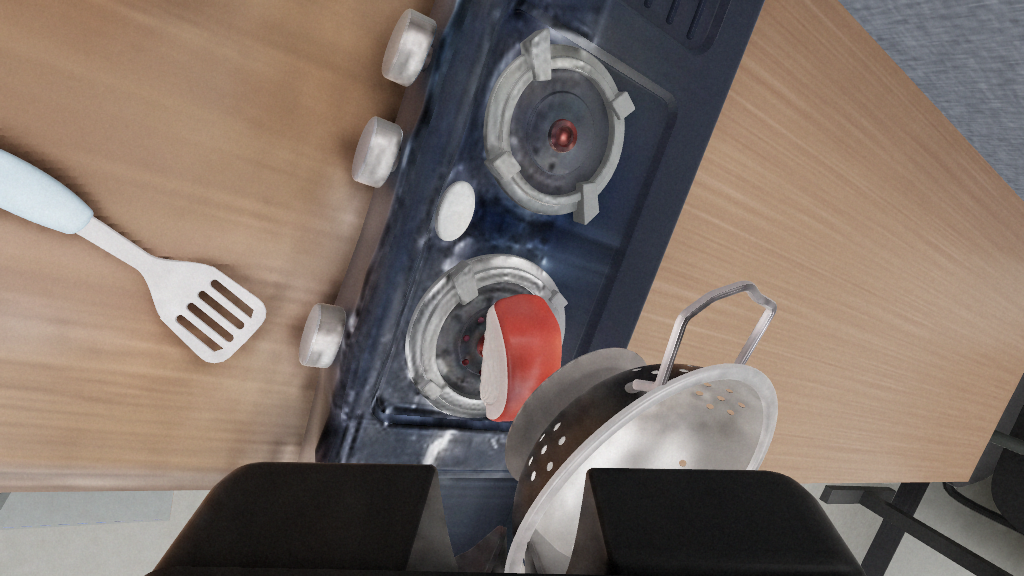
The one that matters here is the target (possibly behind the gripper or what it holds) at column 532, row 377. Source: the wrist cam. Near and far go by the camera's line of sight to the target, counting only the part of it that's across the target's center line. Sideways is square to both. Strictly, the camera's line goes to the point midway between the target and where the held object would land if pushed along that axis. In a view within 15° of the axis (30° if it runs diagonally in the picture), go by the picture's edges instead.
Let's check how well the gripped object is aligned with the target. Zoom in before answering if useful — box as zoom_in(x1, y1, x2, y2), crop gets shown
zoom_in(470, 280, 720, 530)
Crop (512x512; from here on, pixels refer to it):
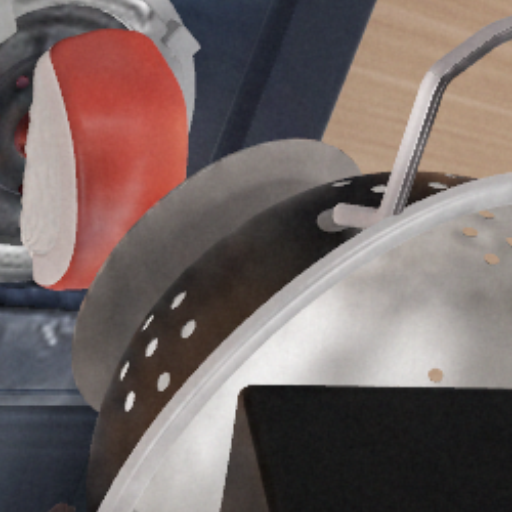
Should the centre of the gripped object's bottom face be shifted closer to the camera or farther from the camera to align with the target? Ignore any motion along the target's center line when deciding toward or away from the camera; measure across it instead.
farther
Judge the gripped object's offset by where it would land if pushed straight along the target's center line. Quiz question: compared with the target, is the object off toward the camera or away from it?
Toward it
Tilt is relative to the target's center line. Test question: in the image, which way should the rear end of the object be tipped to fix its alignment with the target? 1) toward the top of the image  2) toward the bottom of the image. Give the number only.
1
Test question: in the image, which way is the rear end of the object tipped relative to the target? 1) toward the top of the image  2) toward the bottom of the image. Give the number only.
2
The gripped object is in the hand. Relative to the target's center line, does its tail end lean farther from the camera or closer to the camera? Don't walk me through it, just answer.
farther
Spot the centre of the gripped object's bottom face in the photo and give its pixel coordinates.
(226, 285)
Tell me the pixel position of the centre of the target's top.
(128, 199)
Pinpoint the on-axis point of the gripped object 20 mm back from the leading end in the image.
(299, 370)
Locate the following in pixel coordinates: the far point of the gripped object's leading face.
(297, 342)
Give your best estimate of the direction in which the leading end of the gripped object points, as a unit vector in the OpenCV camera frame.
[-0.47, -0.47, 0.75]
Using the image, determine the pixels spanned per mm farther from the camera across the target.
3.7
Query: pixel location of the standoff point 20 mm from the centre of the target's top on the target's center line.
(181, 244)
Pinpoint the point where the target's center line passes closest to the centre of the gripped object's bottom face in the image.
(244, 299)
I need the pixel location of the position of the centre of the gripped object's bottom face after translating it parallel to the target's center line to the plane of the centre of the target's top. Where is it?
(111, 186)
